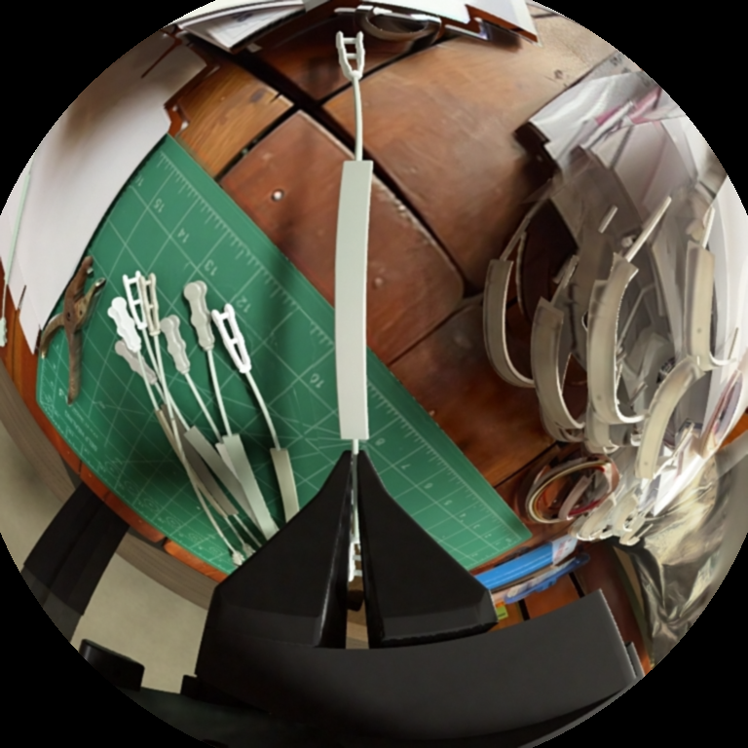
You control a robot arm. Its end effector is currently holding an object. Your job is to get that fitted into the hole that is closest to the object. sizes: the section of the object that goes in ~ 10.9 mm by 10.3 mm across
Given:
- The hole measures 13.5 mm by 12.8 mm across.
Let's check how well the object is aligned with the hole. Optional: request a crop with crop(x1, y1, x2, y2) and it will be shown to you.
crop(310, 530, 410, 630)
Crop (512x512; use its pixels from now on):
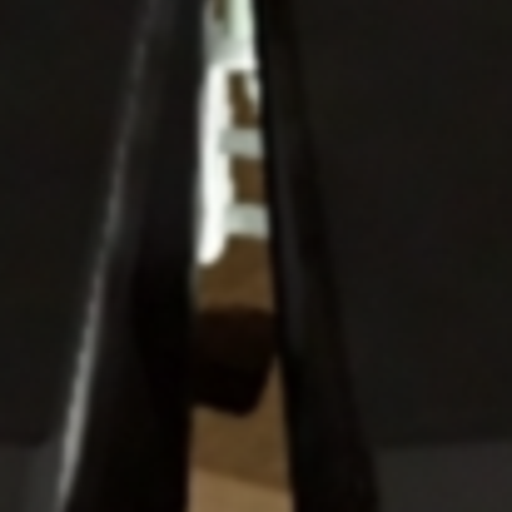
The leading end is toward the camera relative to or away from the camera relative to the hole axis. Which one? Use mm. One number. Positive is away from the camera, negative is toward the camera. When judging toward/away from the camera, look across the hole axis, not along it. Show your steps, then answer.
Leading end at (255, 244), hole at (214, 352)
Gap along the axis ≈ 16.9 mm
Pushed straight in, it lands at (263, 302)
Its miss has a component of 43.4 px away from the camera
Scale that way ≈ 7.97 px/mm
Offset = 43.4 / 7.97 = 5.4 mm
Answer: 5.4
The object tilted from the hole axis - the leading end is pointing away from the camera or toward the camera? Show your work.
If it were straight, the object would be seen about 24° from end-on
It's seen about 36° from end-on
Its rear end leans 36 - 24 = 12° away from the camera, so its leading end points toward the camera
Answer: toward
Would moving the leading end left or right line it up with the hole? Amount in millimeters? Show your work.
Leading end at (255, 244), hole at (214, 352)
Gap along the axis ≈ 16.9 mm
Pushed straight in, it lands at (263, 302)
Its miss has a component of 56.9 px right
Scale that way ≈ 9.38 px/mm
Offset = 56.9 / 9.38 = 6.1 mm
Answer: left, 6.1 mm
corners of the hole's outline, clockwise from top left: (177, 286), (290, 316), (254, 420), (136, 387)
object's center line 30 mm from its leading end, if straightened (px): (237, 107)
